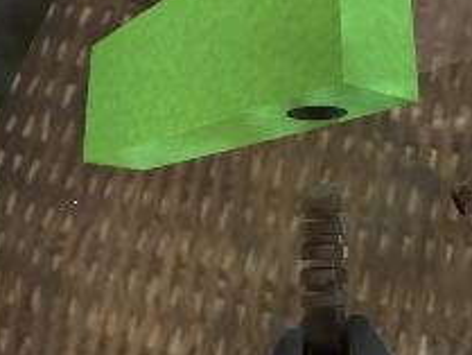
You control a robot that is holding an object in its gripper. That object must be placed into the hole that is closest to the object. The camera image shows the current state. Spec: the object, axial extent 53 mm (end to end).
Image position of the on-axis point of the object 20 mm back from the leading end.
[324, 287]
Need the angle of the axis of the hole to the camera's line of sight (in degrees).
75.9
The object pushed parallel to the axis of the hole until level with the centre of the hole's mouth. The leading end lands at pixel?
[318, 124]
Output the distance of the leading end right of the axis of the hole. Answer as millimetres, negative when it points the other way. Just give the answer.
0
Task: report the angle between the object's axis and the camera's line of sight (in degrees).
79.4
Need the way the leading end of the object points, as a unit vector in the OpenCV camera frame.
[-0.04, -0.92, 0.39]
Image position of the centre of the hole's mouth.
[316, 113]
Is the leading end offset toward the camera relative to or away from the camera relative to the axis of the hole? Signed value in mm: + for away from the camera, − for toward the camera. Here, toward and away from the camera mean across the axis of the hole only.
+9
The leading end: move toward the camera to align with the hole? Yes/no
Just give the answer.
Yes
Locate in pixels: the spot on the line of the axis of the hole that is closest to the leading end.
[318, 179]
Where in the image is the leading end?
[320, 185]
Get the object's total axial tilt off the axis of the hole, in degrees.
3.2
